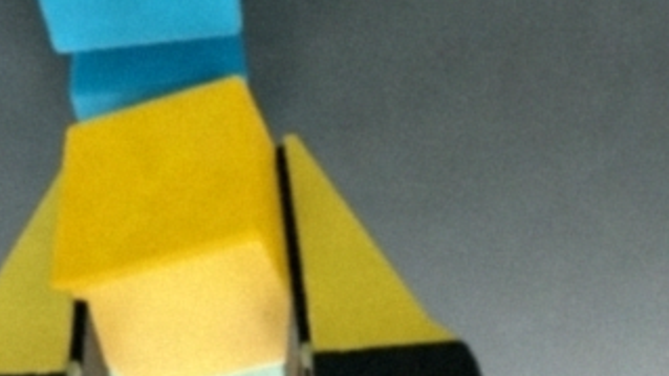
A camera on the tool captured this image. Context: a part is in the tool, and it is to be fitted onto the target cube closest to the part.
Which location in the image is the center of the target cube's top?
[167, 137]
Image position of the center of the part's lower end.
[184, 157]
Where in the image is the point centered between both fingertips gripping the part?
[186, 187]
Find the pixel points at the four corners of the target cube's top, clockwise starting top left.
[67, 93], [247, 74], [255, 175], [98, 191]
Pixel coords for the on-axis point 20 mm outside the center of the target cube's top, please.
[171, 242]
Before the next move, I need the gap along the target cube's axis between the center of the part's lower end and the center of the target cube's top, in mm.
7.3 mm
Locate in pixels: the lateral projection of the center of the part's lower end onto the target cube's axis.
[169, 172]
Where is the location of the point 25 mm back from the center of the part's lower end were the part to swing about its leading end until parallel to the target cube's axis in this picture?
[192, 306]
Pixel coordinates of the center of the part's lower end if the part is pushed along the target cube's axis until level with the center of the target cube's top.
[182, 122]
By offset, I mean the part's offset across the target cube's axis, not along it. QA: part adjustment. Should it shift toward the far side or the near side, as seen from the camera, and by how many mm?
Far side, 4.1 mm
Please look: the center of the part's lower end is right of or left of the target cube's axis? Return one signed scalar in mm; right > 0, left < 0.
2.8
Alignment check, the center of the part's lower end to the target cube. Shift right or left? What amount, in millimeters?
left, 2.8 mm
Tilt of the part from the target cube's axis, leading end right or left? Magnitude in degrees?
right, 1°
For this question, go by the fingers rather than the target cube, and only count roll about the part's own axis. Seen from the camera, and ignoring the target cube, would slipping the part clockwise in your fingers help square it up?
Yes
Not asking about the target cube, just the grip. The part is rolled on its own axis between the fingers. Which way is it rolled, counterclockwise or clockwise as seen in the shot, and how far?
Counterclockwise, 16°
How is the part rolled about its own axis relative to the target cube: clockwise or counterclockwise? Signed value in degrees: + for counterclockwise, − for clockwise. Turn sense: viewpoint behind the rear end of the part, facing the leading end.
15
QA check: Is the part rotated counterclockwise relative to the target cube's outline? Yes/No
Yes
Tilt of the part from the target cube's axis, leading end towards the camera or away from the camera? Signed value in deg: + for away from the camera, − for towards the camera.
8
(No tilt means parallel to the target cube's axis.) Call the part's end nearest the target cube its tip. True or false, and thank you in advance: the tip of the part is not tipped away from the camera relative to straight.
False
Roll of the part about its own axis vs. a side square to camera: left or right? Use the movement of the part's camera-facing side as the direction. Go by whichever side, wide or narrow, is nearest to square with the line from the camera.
left
